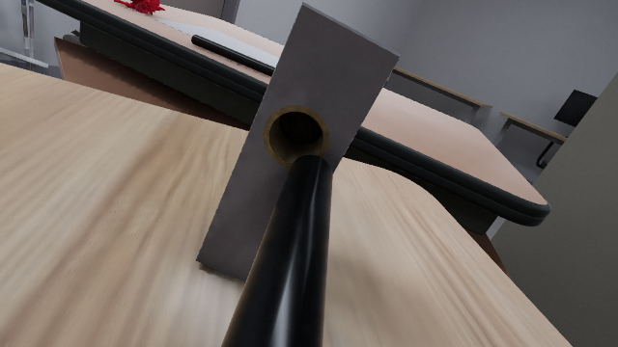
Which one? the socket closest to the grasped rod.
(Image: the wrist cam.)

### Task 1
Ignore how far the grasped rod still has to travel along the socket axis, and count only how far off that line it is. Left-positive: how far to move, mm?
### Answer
6.4 mm
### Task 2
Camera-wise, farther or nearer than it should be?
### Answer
Farther
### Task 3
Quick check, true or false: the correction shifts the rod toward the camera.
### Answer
True
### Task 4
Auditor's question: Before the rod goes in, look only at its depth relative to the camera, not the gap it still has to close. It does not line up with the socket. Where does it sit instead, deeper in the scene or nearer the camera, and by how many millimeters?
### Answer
Deeper in the scene, 6.6 mm
